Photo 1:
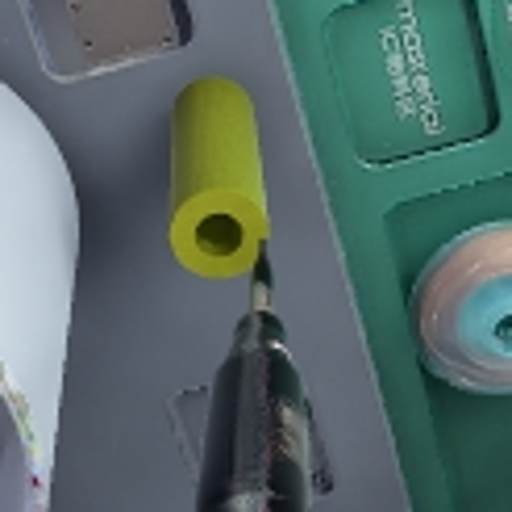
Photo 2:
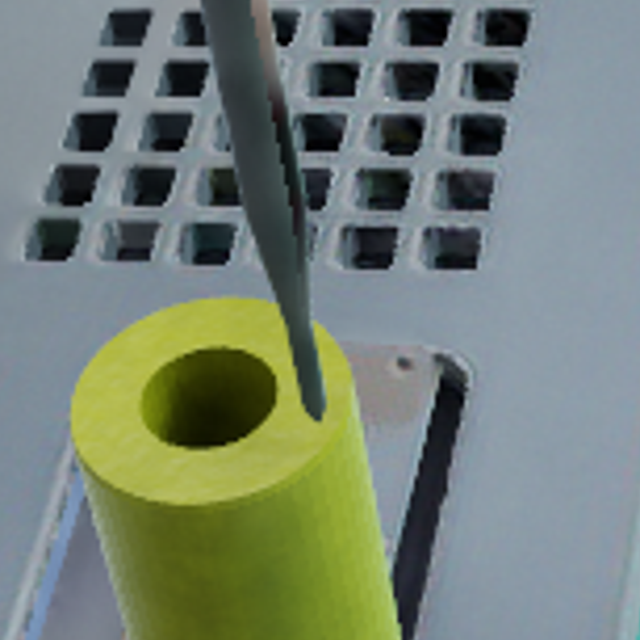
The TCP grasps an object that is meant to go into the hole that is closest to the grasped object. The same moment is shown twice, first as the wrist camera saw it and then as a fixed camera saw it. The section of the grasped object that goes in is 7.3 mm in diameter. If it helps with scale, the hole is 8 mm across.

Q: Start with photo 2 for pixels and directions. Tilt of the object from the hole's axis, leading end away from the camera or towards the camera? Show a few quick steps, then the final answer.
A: If it were straight, the object would be seen about 44° from end-on
It's seen about 51° from end-on
Its back end leans 51 - 44 = 7° away from the camera, so its leading end points towards the camera
Final answer: towards
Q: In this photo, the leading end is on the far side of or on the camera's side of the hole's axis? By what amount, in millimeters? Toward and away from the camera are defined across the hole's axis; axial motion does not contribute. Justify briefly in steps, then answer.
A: Photo 2: leading end at (318, 420), hole at (208, 397)
Photo 1: leading end at (263, 238), hole at (219, 235)
Let g be the gap along the axis, d the offset away from photo 2's camera, and s the offset to the right in photo 2
s ≈ 5.7 mm
In photo 2 it looks -2.7 mm out along the axis: 0.7 g + 0.71 d - 0.02 s = -2.7
In photo 1 it looks 0.9 mm out along the axis: 0.46 g - 0.74 d - 0.49 s = 0.9
Solving: g = 0.8 mm, d = -4.5 mm
Final answer: camera's side, 4.5 mm
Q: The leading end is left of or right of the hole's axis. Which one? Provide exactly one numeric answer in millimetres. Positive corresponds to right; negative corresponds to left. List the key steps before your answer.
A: Leading end at (318, 420), hole at (208, 397)
Gap along the axis ≈ 0.9 mm
Pushed straight in, it lands at (320, 431)
Its miss has a component of 101.8 px right
Scale that way ≈ 17.84 px/mm
Offset = 101.8 / 17.84 = 5.7 mm
Final answer: +5.7
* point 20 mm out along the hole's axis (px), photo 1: (222, 297)
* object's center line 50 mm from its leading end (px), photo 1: (257, 384)
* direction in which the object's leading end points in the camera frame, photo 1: [0.05, -0.37, 0.93]
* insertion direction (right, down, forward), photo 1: [-0.02, -0.46, 0.89]
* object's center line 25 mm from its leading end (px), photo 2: (242, 41)
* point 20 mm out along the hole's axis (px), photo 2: (146, 133)
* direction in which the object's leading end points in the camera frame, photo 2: [0.22, 0.75, 0.62]
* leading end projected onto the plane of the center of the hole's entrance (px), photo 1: (263, 235)
